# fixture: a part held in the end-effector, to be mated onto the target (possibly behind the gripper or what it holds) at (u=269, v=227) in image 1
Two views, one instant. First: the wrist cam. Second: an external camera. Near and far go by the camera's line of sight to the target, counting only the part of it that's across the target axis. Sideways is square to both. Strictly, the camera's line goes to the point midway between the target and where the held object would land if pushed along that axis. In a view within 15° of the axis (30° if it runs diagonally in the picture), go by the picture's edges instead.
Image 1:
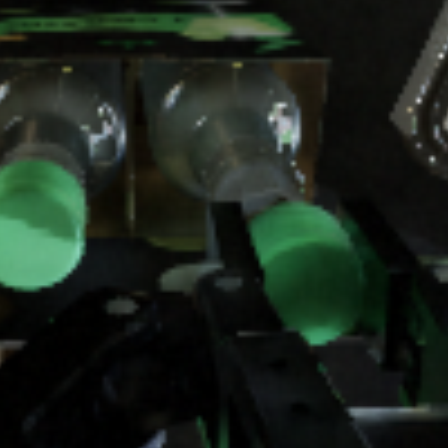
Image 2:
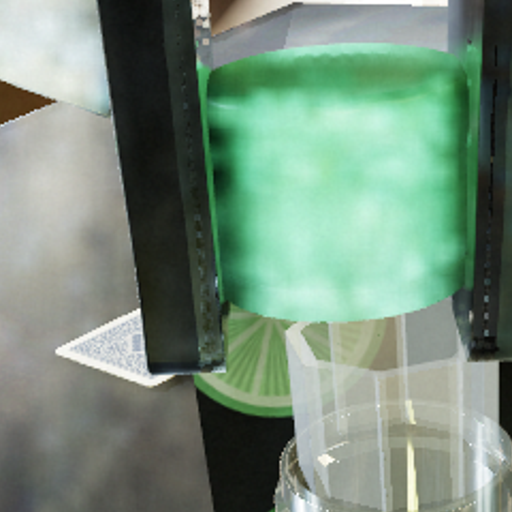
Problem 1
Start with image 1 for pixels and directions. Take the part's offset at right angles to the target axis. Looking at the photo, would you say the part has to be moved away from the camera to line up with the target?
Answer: No

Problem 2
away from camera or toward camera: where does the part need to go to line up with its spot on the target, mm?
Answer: toward camera, 5 mm

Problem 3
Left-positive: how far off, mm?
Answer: -2 mm

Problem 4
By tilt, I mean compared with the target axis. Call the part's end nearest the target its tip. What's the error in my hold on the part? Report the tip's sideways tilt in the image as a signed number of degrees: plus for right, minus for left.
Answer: 2°

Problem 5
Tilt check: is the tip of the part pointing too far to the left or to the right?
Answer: right

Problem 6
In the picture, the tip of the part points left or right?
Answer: right
